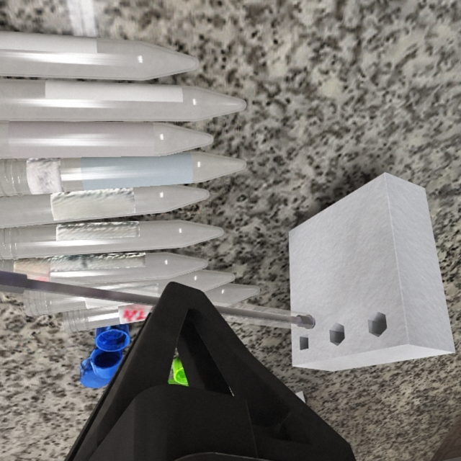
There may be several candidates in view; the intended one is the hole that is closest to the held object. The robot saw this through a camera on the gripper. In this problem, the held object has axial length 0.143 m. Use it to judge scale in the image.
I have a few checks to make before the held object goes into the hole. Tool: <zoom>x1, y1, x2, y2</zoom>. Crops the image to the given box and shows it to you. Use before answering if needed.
<zoom>270, 270, 390, 390</zoom>
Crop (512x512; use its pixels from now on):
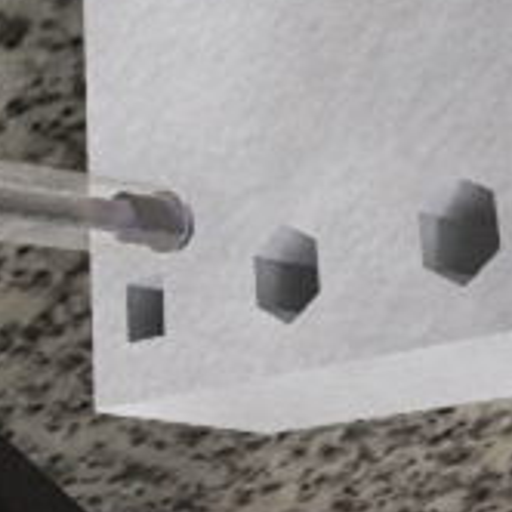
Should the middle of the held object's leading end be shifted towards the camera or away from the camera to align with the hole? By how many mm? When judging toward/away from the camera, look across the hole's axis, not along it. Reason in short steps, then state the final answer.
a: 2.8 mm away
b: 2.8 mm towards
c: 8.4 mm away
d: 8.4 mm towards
Leading end at [174, 223], hole at [286, 273]
Gap along the axis ≈ 13.8 mm
Pushed straight in, it lands at [273, 241]
Its miss has a component of 16.9 px away from the camera
Scale that way ≈ 6.11 px/mm
Offset = 16.9 / 6.11 = 2.8 mm
Answer: b
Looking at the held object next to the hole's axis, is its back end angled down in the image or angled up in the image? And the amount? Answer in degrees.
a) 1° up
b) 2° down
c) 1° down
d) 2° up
b
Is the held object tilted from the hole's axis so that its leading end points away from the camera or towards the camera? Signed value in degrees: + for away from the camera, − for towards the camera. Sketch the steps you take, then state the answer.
If it were straight, the held object would be seen about 52° from end-on
It's seen about 43° from end-on
Its back end leans 52 - 43 = 9° towards the camera, so its leading end points away from the camera
Answer: 9
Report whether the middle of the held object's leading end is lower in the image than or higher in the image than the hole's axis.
higher
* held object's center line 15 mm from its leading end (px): [75, 210]
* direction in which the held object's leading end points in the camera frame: [0.79, 0.21, 0.57]
